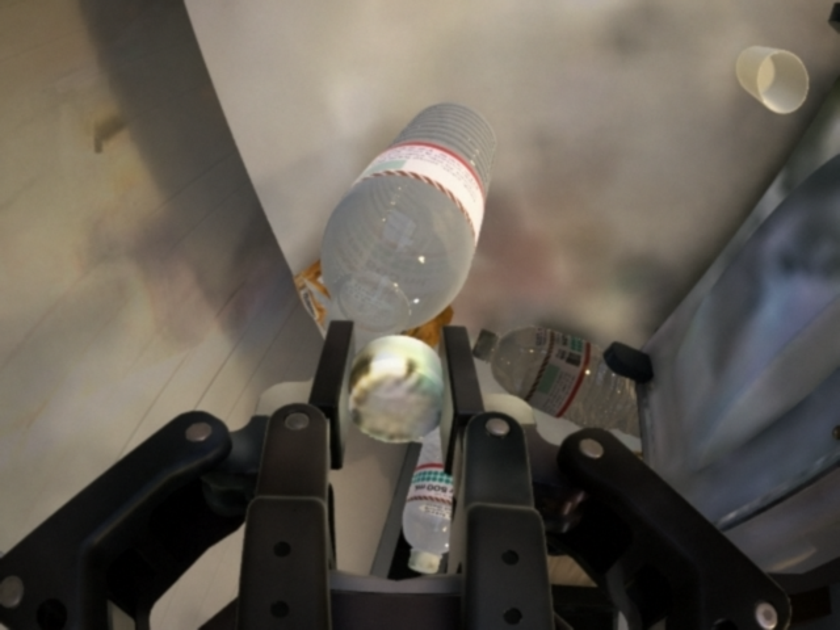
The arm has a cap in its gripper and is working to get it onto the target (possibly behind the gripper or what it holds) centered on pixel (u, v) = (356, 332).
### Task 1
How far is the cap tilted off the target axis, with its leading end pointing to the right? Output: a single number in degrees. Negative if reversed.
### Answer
-7
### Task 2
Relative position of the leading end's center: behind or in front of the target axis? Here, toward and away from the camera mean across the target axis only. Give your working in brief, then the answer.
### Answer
Leading end at (397, 377), target at (356, 332)
Gap along the axis ≈ 19.9 mm
Pushed straight on, it lands at (414, 329)
Its miss has a component of 24.3 px toward the viewer
Scale that way ≈ 2.05 px/mm
Offset = 24.3 / 2.05 = 11.9 mm
=> in front
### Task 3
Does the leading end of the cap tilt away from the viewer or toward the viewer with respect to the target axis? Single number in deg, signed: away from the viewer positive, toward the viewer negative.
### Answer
+23
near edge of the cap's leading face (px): (412, 337)
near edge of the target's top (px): (364, 308)
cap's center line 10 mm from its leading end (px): (396, 398)
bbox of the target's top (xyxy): [323, 304, 391, 356]
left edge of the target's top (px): (323, 318)
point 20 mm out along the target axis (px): (335, 377)
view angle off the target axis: 50°
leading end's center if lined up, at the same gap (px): (335, 377)
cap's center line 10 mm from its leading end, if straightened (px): (387, 405)
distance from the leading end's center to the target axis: 20.6 mm
